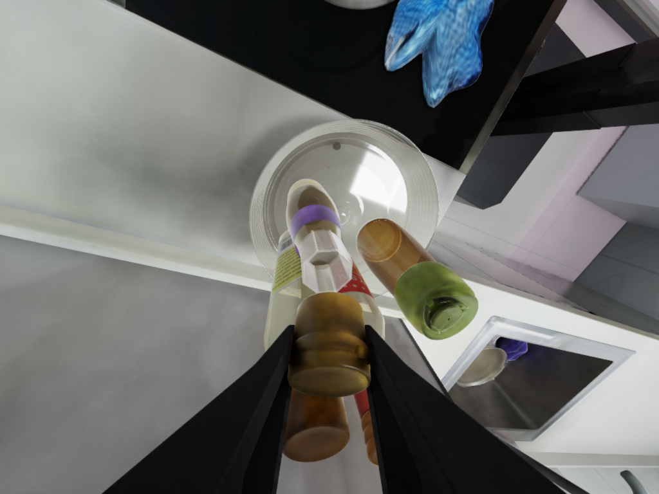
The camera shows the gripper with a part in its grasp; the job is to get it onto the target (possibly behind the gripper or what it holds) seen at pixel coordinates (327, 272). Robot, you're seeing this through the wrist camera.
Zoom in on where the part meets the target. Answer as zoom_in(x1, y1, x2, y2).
zoom_in(220, 200, 430, 410)
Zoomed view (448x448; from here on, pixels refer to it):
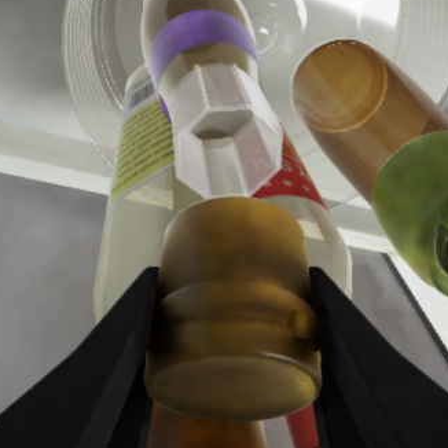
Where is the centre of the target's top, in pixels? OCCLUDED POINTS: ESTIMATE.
(229, 154)
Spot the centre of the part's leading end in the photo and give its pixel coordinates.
(234, 240)
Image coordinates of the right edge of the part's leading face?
(305, 234)
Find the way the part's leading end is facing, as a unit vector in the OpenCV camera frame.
[0.01, -0.61, 0.79]
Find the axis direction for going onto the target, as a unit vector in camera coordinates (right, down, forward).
[-0.15, -0.40, 0.90]
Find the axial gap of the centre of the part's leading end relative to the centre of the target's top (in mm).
10.2 mm
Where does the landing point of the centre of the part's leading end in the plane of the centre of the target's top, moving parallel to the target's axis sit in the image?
(228, 214)
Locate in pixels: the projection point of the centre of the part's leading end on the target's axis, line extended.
(235, 177)
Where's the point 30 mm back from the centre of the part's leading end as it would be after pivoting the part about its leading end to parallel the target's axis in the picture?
(259, 351)
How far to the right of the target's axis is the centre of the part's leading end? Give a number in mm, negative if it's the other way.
-3.7
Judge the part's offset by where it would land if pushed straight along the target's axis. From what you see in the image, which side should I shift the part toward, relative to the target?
The right
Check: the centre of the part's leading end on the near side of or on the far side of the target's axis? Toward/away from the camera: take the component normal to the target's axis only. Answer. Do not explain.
far side
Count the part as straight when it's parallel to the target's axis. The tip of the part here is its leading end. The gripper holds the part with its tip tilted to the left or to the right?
The tip is tilted to the right.
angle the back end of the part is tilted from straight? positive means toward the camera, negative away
-12°
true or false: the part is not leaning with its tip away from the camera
true
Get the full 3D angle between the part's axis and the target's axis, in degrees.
17°
